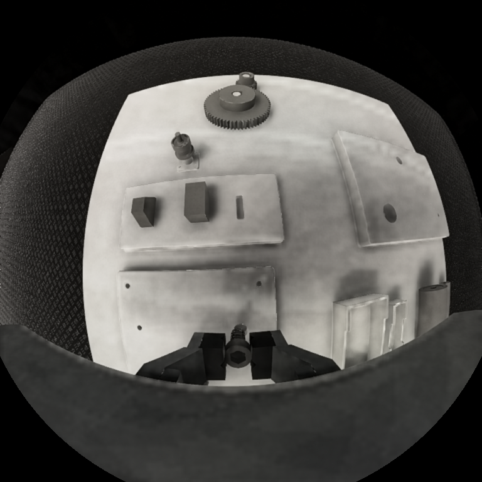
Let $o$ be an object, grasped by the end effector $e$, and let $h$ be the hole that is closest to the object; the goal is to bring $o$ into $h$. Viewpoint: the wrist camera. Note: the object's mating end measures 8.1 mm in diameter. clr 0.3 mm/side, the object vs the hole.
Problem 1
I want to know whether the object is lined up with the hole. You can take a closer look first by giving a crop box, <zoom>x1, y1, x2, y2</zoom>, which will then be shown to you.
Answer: <zoom>190, 270, 290, 370</zoom>
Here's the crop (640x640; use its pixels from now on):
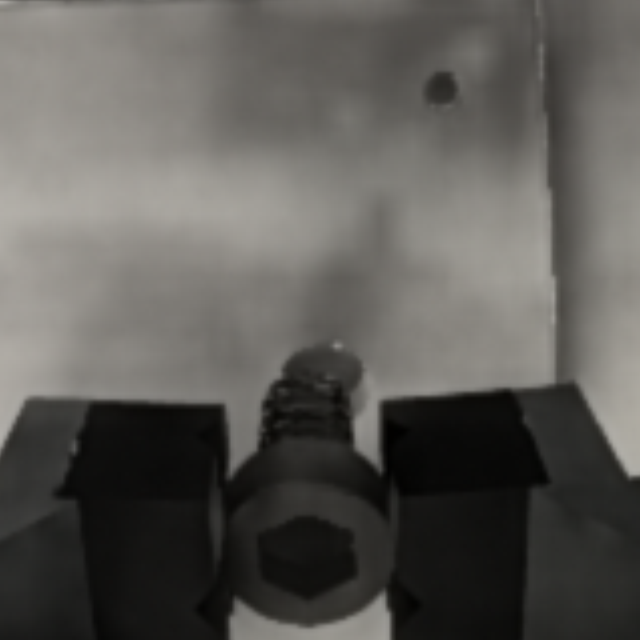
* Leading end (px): [306, 407]
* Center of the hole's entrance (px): [323, 388]
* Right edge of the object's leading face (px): [351, 406]
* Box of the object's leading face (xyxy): [261, 367, 351, 445]
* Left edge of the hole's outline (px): [277, 388]
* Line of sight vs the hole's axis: 17.5°
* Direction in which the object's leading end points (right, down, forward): [-0.02, 0.10, 1.00]
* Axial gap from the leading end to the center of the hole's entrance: 0.64 cm
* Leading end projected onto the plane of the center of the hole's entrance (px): [306, 387]
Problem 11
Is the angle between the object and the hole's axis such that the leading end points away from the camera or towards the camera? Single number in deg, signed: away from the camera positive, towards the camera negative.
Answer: -4.8
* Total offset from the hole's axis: 0.17 cm
